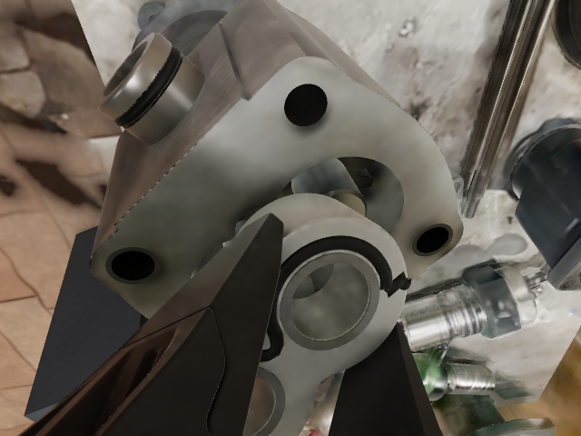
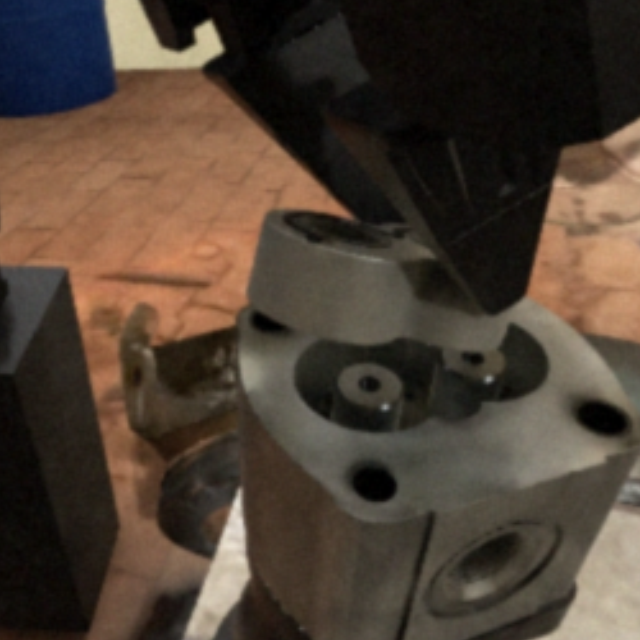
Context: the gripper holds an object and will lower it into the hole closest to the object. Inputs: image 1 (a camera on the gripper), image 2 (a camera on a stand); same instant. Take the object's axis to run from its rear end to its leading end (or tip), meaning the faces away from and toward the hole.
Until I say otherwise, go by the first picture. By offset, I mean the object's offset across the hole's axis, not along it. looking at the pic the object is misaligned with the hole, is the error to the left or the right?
to the left
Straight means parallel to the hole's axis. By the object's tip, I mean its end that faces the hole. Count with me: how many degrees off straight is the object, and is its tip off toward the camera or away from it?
19 degrees, away from the camera.
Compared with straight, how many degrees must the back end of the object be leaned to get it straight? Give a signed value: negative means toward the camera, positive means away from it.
+19°
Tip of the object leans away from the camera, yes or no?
Yes
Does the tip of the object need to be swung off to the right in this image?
Yes.
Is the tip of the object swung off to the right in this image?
No.
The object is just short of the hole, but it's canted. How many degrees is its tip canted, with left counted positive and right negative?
+9°
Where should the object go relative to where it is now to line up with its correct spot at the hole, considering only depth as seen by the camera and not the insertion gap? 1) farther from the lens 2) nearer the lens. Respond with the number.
2
